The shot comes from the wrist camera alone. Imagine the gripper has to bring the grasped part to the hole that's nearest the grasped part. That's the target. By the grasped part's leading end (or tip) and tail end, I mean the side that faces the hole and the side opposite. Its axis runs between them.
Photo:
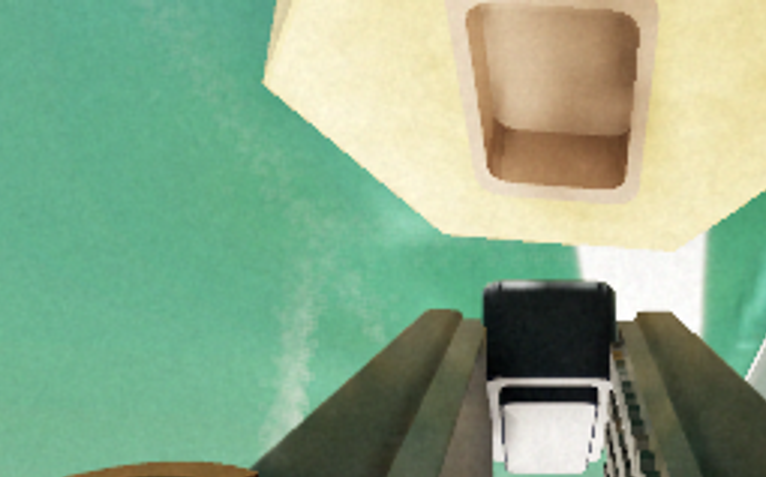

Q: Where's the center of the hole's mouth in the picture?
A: (554, 108)

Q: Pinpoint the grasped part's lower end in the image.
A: (547, 336)

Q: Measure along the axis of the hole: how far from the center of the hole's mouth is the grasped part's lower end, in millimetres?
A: 25.7 mm

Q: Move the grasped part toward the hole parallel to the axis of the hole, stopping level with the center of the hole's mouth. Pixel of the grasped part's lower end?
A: (569, 140)

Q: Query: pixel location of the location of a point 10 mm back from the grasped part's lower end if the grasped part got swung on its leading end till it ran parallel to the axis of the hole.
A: (538, 416)

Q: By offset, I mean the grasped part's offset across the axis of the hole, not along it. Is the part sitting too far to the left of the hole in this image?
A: No

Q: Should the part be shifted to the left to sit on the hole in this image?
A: Yes

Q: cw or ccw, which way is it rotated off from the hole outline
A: cw

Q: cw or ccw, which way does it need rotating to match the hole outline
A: ccw

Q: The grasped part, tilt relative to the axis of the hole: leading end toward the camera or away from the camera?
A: away

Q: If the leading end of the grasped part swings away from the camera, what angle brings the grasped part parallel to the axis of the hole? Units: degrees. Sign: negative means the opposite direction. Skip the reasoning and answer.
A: -2

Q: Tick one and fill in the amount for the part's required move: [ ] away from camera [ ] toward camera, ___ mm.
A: Toward camera, 5.5 mm

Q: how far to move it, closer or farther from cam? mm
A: closer, 5.5 mm

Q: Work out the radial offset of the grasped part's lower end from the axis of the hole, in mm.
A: 5.9
